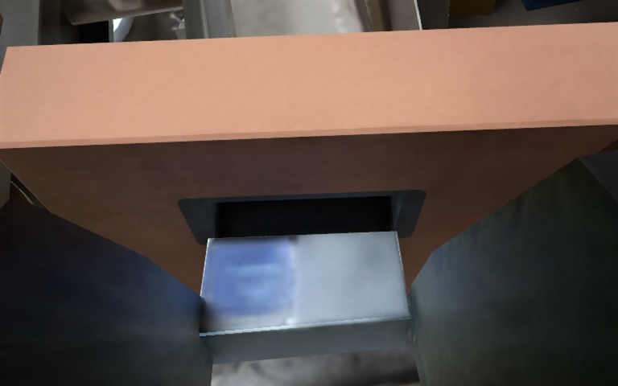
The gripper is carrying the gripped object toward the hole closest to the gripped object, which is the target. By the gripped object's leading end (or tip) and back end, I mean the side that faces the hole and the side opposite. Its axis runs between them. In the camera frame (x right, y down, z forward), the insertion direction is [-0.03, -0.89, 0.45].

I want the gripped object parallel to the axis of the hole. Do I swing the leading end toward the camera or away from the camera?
Toward

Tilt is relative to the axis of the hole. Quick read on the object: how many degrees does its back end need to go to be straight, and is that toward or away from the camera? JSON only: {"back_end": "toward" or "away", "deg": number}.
{"back_end": "away", "deg": 7}

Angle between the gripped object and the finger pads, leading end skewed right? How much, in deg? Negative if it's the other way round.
+3

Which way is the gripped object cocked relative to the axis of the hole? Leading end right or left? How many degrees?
1 degree right

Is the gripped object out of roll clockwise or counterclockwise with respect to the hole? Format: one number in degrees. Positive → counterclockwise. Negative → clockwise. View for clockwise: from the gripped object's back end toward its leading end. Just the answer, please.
+1

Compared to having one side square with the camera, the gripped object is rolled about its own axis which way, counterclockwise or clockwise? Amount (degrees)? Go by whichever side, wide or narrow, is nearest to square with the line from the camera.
2 degrees counterclockwise
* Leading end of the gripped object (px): (303, 253)
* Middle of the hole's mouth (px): (303, 220)
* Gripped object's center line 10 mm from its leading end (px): (305, 312)
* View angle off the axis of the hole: 66 degrees
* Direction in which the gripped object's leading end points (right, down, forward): [-0.02, -0.83, 0.55]
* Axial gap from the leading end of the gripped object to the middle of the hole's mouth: 5.8 mm
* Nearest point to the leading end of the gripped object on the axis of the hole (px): (304, 253)
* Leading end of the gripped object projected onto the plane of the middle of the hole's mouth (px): (303, 220)
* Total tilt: 7 degrees
